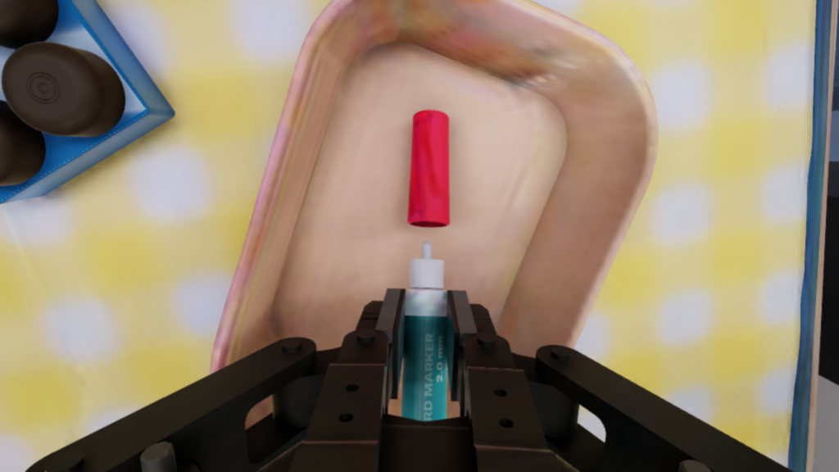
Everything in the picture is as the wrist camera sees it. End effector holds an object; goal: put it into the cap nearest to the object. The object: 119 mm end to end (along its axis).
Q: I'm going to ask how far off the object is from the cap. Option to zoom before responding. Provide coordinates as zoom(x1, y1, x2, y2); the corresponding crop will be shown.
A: zoom(350, 200, 540, 390)
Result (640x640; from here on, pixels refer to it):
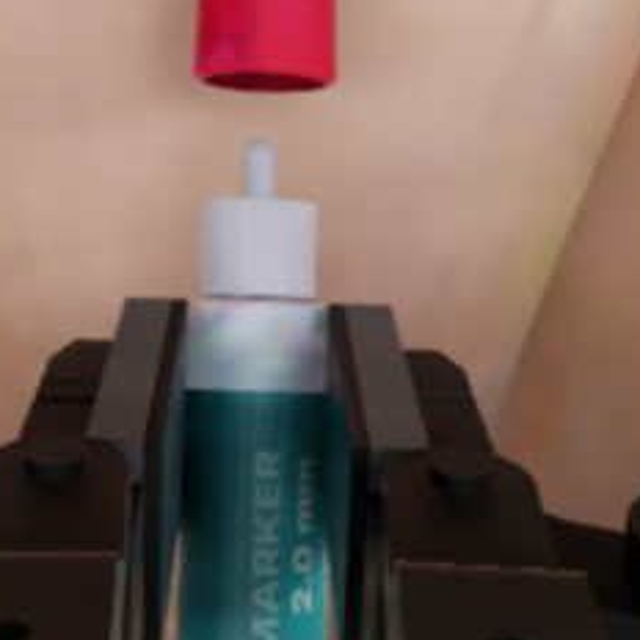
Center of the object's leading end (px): (260, 138)
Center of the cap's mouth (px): (264, 81)
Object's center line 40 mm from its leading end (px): (255, 510)
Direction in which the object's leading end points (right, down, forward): [0.02, -0.99, 0.15]
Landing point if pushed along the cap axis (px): (262, 79)
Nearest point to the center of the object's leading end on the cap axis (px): (263, 140)

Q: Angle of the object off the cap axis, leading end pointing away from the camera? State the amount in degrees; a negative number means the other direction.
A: 1

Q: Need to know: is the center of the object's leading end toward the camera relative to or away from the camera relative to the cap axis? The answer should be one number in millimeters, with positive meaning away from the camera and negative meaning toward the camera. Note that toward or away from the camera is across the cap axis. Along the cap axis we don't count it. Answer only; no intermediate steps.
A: -1.7

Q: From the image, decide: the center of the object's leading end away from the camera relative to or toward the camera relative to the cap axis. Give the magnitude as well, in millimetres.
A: Toward, 1.7 mm

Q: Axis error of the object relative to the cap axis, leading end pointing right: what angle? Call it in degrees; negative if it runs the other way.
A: -1

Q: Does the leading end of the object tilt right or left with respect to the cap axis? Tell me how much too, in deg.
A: Left, 1°
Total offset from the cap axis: 1.7 mm
